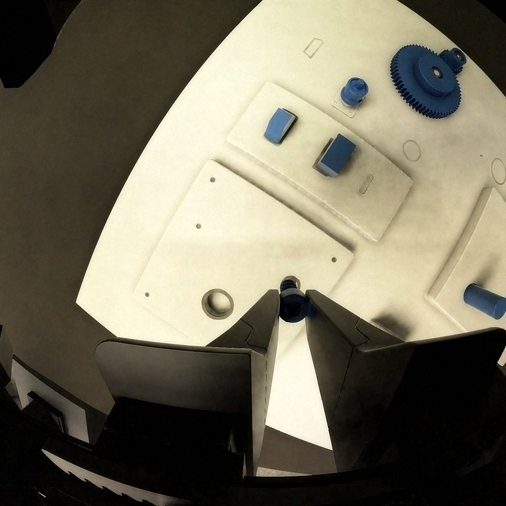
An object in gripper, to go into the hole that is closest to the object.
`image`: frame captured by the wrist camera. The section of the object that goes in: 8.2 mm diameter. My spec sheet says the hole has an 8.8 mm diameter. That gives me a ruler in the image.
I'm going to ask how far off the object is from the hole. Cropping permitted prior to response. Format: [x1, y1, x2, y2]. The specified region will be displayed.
[220, 240, 320, 340]
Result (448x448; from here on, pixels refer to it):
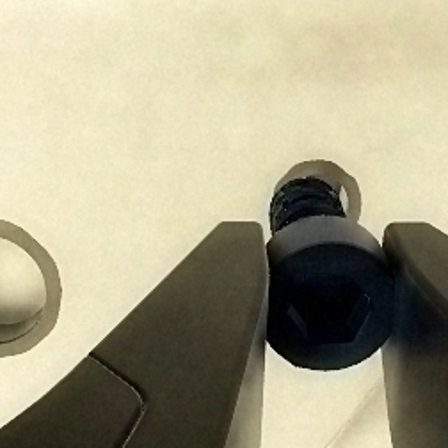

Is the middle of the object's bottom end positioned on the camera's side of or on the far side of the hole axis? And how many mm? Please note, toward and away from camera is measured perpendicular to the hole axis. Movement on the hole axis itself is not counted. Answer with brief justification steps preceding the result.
Leading end at [304, 210], hole at [316, 204]
Gap along the axis ≈ 32.2 mm
Pushed straight in, it lands at [288, 144]
Its miss has a component of 65.1 px towards the camera
Scale that way ≈ 6.88 px/mm
Offset = 65.1 / 6.88 = 9.5 mm
Answer: Camera's side, 9.5 mm

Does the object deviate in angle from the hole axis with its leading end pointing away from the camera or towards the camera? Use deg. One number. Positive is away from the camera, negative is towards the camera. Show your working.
If it were straight, the object would be seen about 17° from end-on
It's seen about 19° from end-on
Its rear end leans 19 - 17 = 2° away from the camera, so its leading end points towards the camera
Answer: -2

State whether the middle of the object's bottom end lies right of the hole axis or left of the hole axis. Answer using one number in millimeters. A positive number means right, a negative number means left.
-1.6

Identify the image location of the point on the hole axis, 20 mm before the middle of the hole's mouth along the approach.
[329, 249]

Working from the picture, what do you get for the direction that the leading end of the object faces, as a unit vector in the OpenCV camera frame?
[0.05, -0.19, 0.98]

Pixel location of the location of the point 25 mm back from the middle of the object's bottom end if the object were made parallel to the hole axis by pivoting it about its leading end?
[323, 288]

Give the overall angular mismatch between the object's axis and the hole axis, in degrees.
2 deg
